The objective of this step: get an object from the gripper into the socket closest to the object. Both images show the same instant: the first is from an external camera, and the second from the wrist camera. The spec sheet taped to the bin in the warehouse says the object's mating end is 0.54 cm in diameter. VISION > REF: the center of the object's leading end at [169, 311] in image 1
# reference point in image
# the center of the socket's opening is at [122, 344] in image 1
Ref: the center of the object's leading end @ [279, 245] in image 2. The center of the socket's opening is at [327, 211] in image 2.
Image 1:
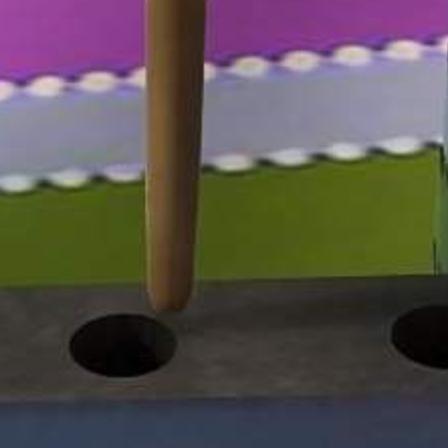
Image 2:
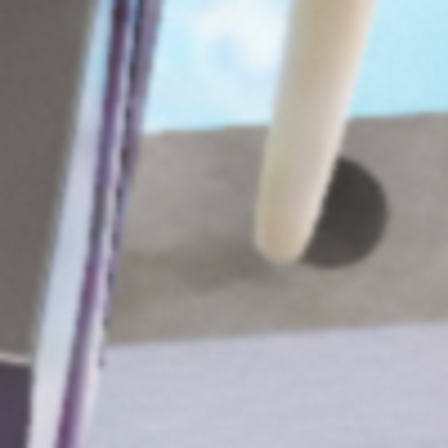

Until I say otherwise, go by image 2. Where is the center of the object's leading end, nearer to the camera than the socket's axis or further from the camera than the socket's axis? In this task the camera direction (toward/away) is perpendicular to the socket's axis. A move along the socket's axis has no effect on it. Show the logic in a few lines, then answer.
Image 2: bottom at [279, 245], socket at [327, 211]
Image 1: bottom at [169, 311], socket at [122, 344]
Let g be the gap along the axis, d the offset away from image 2's camera, and s the offset to the right in image 2
s ≈ -3.4 mm
In image 2 it looks -3.8 mm out along the axis: 0.38 g + 0.93 d + 0.01 s = -3.8
In image 1 it looks 3.2 mm out along the axis: 0.8 g - 0.56 d + 0.19 s = 3.2
Solving: g = 1.5 mm, d = -4.7 mm
So: Nearer

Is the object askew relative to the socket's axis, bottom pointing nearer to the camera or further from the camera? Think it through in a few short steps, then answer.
If it were straight, the object would be seen about 21° from end-on
It's seen about 15° from end-on
Its rear end leans 21 - 15 = 6° nearer to the camera, so its bottom points further from the camera
So: Further
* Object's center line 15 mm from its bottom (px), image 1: [174, 173]
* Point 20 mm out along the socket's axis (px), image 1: [117, 169]
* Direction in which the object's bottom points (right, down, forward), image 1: [0.04, 0.85, 0.52]
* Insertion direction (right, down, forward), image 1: [0.09, 0.80, 0.60]
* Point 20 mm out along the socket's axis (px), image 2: [349, 121]
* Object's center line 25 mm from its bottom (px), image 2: [295, 162]
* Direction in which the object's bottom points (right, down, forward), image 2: [0.02, 0.30, 0.95]
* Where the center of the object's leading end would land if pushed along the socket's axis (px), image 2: [278, 251]
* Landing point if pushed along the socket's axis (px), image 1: [170, 323]
